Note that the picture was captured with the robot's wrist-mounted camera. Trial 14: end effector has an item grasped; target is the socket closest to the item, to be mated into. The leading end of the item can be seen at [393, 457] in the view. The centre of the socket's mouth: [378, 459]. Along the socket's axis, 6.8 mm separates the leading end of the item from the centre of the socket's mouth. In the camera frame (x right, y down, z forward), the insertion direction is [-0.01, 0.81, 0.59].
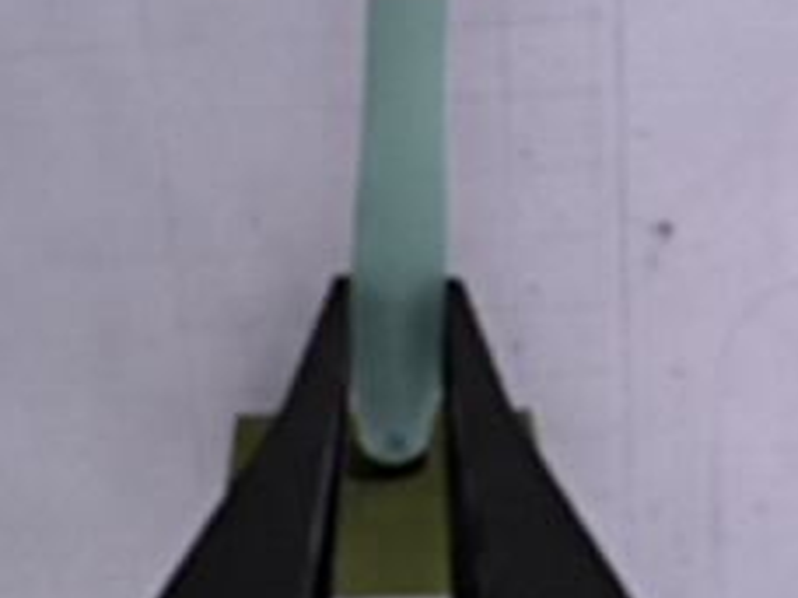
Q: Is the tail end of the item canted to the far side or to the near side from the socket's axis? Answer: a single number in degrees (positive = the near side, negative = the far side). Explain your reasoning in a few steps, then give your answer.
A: Leading end at [393, 457]
50 mm back along its center line: [398, 289]
If it were straight, that would be at [400, 284]
The difference has a component of 4.3 px to the near side
At about 3.46 px/mm, that's 4.3 / 3.46 = 1.2 mm
Its tail end leans asin(1.2 / 50) = 1° that way, so its leading end points to the far side
Final answer: 1
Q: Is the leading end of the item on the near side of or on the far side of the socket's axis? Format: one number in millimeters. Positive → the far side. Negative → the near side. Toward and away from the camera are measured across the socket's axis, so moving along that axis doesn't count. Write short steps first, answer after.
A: Leading end at [393, 457], socket at [378, 459]
Gap along the axis ≈ 6.8 mm
Pushed straight in, it lands at [392, 476]
Its miss has a component of 16.5 px to the near side
Scale that way ≈ 3.58 px/mm
Offset = 16.5 / 3.58 = 4.6 mm
Final answer: -4.6
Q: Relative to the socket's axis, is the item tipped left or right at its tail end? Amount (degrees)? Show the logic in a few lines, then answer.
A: Leading end at [393, 457]
50 mm back along its center line: [398, 289]
If it were straight, that would be at [400, 284]
The difference has a component of 1.5 px left
At about 5.44 px/mm, that's 1.5 / 5.44 = 0.3 mm
Its tail end leans asin(0.3 / 50) = 0° that way
Final answer: 0°
